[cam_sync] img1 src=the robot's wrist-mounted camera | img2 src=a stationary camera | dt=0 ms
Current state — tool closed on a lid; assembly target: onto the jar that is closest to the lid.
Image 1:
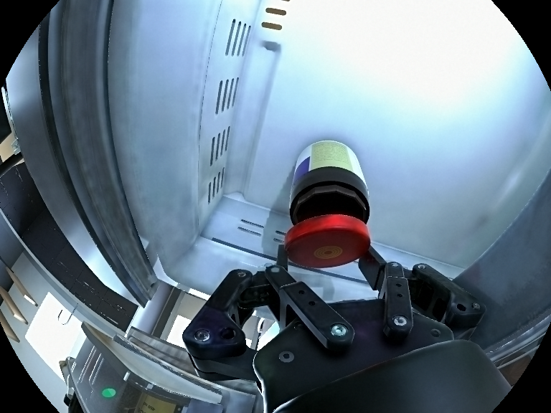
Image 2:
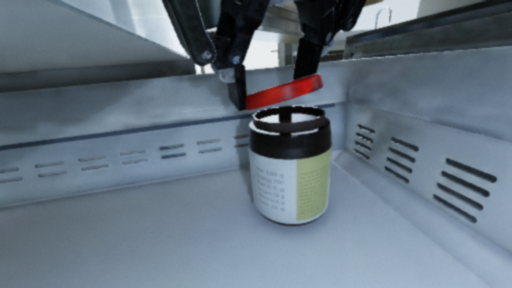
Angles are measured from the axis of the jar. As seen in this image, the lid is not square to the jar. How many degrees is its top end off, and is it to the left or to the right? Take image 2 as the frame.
13 degrees, to the left
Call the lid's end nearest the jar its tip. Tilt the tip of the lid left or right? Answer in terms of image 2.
Left
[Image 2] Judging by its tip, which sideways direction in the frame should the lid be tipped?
Left
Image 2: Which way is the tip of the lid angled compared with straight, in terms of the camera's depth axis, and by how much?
Toward the camera, 5°
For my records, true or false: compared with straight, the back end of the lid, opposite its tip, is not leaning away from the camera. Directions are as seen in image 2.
False
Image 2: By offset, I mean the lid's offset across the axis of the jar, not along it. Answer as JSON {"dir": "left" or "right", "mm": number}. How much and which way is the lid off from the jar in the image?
{"dir": "left", "mm": 3.9}
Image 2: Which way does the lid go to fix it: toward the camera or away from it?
Toward the camera, 7.8 mm.
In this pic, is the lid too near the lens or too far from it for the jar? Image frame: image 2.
Too far
